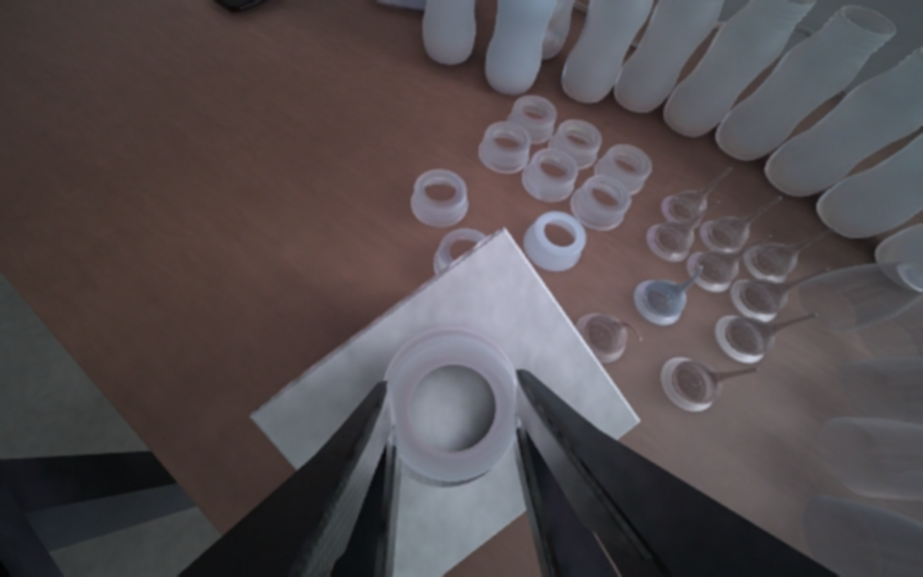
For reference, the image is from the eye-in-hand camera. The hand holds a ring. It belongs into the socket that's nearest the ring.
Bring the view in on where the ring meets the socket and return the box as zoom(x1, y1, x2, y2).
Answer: zoom(270, 260, 580, 570)
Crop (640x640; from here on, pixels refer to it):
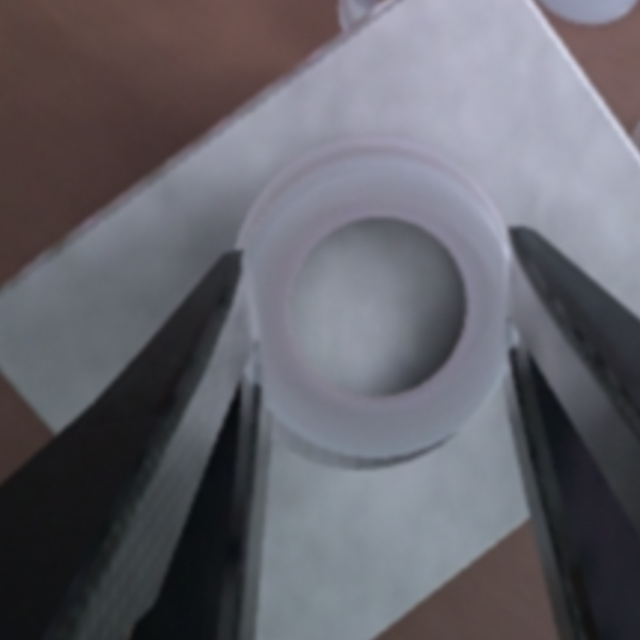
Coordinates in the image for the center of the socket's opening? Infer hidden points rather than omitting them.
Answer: [367, 337]
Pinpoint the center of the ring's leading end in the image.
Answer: [374, 275]
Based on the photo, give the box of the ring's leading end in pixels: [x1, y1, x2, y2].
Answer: [234, 135, 511, 419]
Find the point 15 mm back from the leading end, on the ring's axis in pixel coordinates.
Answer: [378, 301]
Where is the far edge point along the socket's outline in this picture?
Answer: [383, 468]
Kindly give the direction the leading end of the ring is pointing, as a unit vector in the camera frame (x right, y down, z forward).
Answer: [-0.06, 0.08, 0.99]
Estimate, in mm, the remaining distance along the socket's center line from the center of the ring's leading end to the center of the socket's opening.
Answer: 5 mm
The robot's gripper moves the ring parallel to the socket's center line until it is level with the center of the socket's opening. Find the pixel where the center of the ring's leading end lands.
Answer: [372, 263]
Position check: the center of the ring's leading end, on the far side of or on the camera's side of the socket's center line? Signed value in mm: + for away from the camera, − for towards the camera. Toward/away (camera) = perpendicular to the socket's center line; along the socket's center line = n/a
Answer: -12
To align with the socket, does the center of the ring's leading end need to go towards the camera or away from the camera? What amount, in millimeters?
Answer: away, 12 mm
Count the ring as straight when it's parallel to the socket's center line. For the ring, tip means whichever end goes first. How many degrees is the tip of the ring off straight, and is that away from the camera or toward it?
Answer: 8°, away from the camera
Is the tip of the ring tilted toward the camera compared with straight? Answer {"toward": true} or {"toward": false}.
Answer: {"toward": false}
